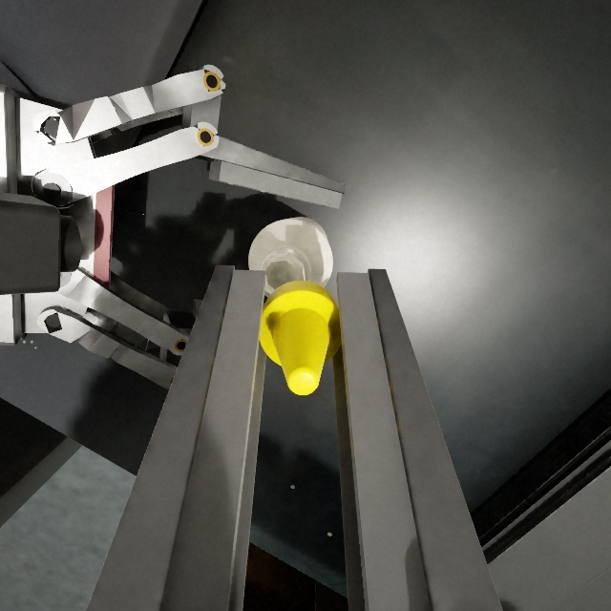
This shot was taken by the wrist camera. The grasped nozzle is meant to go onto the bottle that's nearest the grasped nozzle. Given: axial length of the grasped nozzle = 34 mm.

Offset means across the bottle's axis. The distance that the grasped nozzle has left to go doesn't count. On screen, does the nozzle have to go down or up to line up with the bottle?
Up
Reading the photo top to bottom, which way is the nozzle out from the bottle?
Toward the bottom
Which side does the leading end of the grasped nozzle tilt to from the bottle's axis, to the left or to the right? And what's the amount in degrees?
Left, 4°
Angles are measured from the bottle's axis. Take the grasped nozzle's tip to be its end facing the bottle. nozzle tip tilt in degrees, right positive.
-4
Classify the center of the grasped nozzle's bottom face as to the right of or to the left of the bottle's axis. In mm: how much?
Right, 7.2 mm
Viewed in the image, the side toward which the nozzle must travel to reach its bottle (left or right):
Left
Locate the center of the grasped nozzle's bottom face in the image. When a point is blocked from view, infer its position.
(300, 316)
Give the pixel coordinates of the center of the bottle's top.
(280, 279)
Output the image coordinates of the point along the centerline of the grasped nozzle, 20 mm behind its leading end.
(301, 348)
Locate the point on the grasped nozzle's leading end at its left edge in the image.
(262, 317)
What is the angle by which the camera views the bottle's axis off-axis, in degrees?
13°
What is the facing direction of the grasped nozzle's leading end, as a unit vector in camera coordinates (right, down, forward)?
[-0.03, -0.29, 0.96]
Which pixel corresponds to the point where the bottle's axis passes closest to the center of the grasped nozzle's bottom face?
(272, 294)
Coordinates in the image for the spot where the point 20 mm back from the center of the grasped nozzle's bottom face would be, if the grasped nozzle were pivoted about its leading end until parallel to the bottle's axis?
(295, 347)
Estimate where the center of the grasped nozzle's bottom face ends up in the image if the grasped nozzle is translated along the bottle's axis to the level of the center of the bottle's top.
(303, 298)
